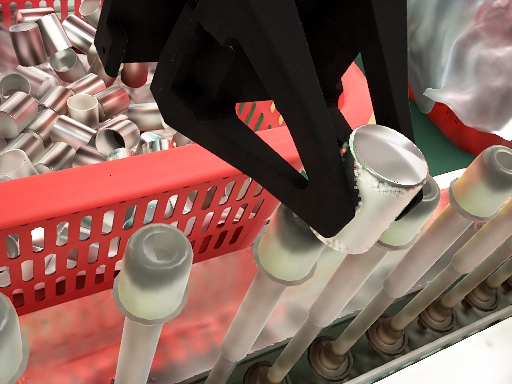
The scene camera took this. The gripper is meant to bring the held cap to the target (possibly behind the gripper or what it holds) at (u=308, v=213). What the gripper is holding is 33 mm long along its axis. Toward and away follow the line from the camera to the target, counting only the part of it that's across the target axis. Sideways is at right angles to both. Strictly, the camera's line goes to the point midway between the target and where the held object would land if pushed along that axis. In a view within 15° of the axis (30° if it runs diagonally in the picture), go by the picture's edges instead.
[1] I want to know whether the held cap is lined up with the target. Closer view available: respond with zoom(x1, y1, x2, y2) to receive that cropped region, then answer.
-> zoom(220, 120, 400, 300)
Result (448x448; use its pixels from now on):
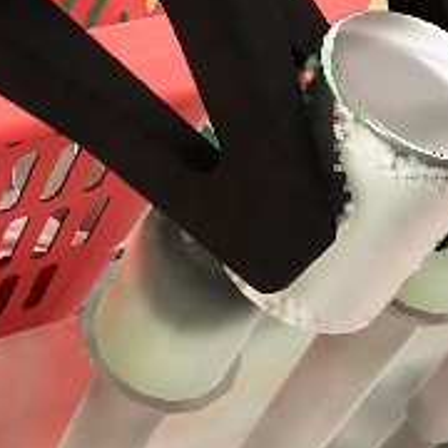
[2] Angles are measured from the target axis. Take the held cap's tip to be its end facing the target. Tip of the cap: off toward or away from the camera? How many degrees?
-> Toward, 5°
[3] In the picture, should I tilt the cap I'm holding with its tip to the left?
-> No
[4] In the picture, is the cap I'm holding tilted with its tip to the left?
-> Yes
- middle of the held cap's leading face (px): [301, 252]
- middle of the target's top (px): [220, 233]
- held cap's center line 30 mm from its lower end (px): [415, 95]
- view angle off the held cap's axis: 48°
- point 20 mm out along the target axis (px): [271, 135]
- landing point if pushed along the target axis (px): [290, 270]
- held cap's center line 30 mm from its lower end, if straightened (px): [394, 98]
